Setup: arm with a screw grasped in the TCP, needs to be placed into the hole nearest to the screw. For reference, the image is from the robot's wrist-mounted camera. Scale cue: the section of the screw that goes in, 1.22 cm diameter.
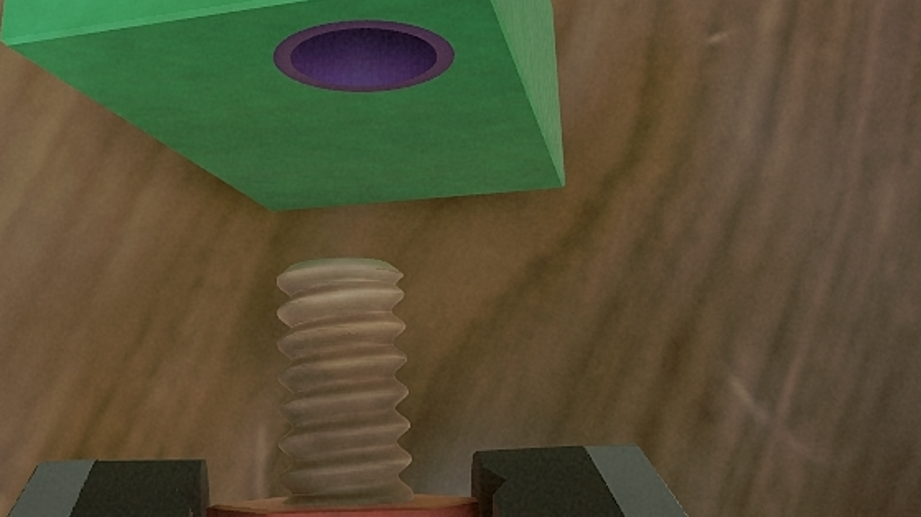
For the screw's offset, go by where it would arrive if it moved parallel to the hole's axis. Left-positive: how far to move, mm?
-2.4 mm
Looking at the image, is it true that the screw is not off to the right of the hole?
Yes
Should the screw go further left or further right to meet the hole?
right
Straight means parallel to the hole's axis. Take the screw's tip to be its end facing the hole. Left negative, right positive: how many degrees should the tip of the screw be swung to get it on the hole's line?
1.5°
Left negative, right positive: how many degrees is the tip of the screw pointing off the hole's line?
-1.5°
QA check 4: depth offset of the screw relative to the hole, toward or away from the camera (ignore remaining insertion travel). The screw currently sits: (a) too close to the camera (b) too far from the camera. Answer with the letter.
b
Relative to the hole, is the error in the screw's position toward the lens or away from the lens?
Away from the lens
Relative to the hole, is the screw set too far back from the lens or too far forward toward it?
Too far back from the lens, 3.2 mm.
